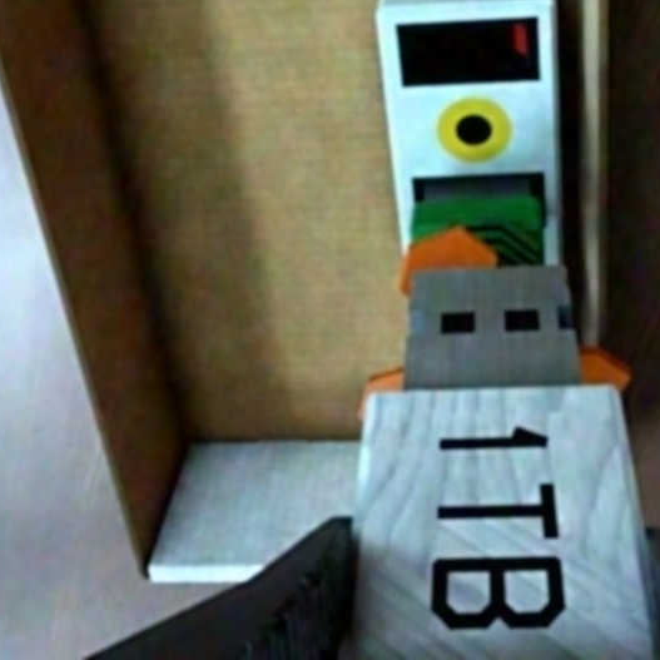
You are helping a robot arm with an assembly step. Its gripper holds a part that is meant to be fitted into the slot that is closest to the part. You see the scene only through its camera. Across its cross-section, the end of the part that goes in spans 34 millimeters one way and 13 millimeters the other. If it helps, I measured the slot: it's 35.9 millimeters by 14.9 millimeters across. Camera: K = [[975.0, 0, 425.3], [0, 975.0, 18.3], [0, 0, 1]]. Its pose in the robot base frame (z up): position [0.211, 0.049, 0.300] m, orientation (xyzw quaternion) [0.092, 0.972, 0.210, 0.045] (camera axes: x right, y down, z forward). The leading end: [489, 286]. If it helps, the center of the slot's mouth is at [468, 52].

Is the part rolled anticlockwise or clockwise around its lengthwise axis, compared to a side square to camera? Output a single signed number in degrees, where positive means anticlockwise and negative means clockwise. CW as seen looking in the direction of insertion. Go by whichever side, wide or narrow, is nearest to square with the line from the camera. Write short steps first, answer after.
Across its leading end, its midline runs from [414, 289] to [564, 283]
Square to the camera, that would run from [414, 287] to [565, 285]
So it's rolled about 2° anticlockwise
Answer: +2
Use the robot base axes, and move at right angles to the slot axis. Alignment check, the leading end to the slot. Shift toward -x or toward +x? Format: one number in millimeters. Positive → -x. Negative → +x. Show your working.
Move to the right ≈ -5.4 mm, along [-0.98, 0.18, 0.00]
Move further from the camera ≈ -12.2 mm, along [0.18, 0.98, 0.00]
x: -5.4 × -0.98 + -12.2 × 0.18 = 3.1 mm
Answer: -3.1
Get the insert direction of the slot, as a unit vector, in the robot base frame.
[0.00, 0.00, -1.00]
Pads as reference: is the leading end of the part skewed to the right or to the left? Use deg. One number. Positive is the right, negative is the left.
0
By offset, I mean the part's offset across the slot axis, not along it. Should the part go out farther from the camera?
No
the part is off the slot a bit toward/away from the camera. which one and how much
away, 12.2 mm
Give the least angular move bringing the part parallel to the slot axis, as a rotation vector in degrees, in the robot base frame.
[1, 0, 0]
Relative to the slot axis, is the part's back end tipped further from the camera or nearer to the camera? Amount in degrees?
further, 1°
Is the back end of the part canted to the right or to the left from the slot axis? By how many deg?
right, 1°
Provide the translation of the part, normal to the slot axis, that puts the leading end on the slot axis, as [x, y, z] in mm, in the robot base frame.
[3.2, -13.0, 0.0]
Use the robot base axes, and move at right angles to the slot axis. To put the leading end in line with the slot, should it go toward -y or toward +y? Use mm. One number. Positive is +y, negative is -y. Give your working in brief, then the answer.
Move to the right ≈ -5.4 mm, along [-0.98, 0.18, 0.00]
Move further from the camera ≈ -12.2 mm, along [0.18, 0.98, 0.00]
y: -5.4 × 0.18 + -12.2 × 0.98 = -12.9 mm
Answer: -12.9
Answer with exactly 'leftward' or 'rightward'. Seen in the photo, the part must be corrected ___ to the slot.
leftward
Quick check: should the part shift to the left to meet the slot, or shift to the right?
It should shift to the left.
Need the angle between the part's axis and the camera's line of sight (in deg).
41°
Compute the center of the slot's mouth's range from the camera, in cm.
29.7 cm
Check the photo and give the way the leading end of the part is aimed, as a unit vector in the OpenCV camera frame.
[0.04, -0.43, 0.90]
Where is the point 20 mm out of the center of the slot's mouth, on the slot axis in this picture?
[468, 84]
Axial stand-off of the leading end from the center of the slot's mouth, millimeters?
92.0 mm
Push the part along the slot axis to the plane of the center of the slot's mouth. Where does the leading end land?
[486, 88]
